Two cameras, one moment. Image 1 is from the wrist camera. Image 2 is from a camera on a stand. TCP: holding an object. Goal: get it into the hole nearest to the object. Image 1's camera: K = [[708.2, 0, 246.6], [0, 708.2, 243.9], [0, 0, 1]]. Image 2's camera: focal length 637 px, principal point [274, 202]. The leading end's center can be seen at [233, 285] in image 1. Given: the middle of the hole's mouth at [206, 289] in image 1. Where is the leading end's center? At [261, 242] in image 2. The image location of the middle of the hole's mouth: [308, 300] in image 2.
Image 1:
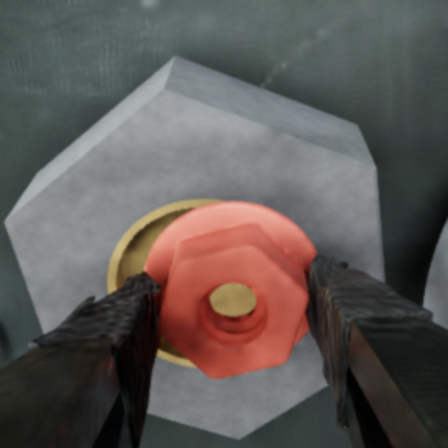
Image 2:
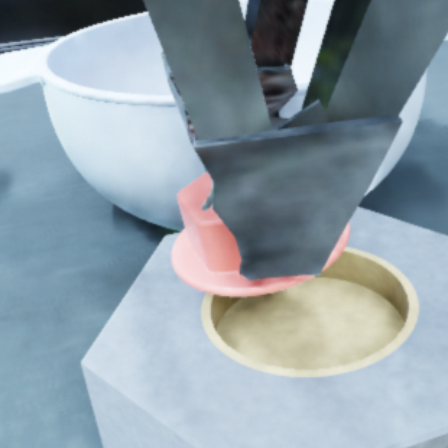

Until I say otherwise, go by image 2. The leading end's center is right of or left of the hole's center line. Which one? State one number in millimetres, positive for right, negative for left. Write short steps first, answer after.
Leading end at [261, 242], hole at [308, 300]
Gap along the axis ≈ 10.9 mm
Pushed straight in, it lands at [265, 289]
Its miss has a component of 42.6 px left
Scale that way ≈ 5.07 px/mm
Offset = 42.6 / 5.07 = 8.4 mm
Answer: -8.4

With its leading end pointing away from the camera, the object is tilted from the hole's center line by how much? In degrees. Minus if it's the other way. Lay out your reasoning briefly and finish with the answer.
Leading end at [261, 242]
10 mm back along its center line: [250, 197]
If it were straight, that would be at [257, 196]
The difference has a component of 0.3 px toward the camera
At about 2.49 px/mm, that's 0.3 / 2.49 = 0.1 mm
Its tail end leans asin(0.1 / 10) = 1° that way, so its leading end points away from the camera
Answer: 1

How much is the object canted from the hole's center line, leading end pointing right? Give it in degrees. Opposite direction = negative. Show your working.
Leading end at [261, 242]
10 mm back along its center line: [250, 197]
If it were straight, that would be at [257, 196]
The difference has a component of 6.2 px left
At about 5.4 px/mm, that's 6.2 / 5.4 = 1.1 mm
Its tail end leans asin(1.1 / 10) = 6° that way, so its leading end points right
Answer: 6

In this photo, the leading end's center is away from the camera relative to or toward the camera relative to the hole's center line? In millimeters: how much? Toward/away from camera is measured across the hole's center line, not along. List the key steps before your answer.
Image 2: leading end at [261, 242], hole at [308, 300]
Image 1: leading end at [233, 285], hole at [206, 289]
Let g be the gap along the axis, d the offset away from image 2's camera, and s the offset to the right in image 2
s ≈ -8.4 mm
In image 2 it looks 11.4 mm out along the axis: 0.8 g + 0.6 d + 0.03 s = 11.4
In image 1 it looks 5.1 mm across the axis (right is positive): 1.0 d - 0.04 s = 5.1
Solving: g = 11.0 mm, d = 4.8 mm
Answer: 4.8 mm away

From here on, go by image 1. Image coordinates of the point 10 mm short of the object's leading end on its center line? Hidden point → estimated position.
[232, 308]

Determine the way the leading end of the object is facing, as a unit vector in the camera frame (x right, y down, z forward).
[-0.01, -0.36, 0.93]

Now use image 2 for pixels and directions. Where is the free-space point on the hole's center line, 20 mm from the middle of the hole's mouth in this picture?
[304, 210]

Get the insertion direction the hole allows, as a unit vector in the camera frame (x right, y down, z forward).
[0.06, 0.88, 0.47]

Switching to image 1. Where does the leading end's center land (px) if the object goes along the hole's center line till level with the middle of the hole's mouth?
[234, 257]
